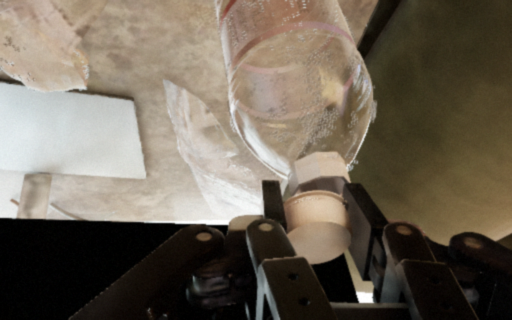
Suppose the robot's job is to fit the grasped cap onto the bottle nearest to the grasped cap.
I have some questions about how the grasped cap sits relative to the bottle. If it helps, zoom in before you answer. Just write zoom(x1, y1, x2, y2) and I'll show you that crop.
zoom(220, 120, 380, 280)
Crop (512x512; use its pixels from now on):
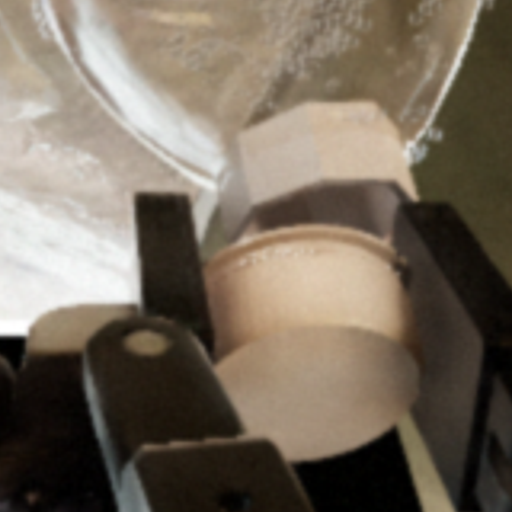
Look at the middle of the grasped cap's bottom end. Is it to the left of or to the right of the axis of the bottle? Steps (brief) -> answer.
Leading end at (292, 306), bottle at (323, 225)
Gap along the axis ≈ 9.9 mm
Pushed straight on, it lands at (276, 236)
Its miss has a component of 48.2 px to the left
Scale that way ≈ 7.85 px/mm
Offset = 48.2 / 7.85 = 6.1 mm
Answer: Left
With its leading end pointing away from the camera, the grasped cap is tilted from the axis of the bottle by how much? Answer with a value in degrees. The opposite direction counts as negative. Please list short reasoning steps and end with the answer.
If it were straight, the grasped cap would be seen about 67° from end-on
It's seen about 51° from end-on
Its rear end leans 67 - 51 = 16° nearer to the camera, so its leading end points further from the camera
Answer: 16
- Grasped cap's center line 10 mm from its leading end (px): (306, 371)
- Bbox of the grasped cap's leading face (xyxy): [170, 223, 412, 380]
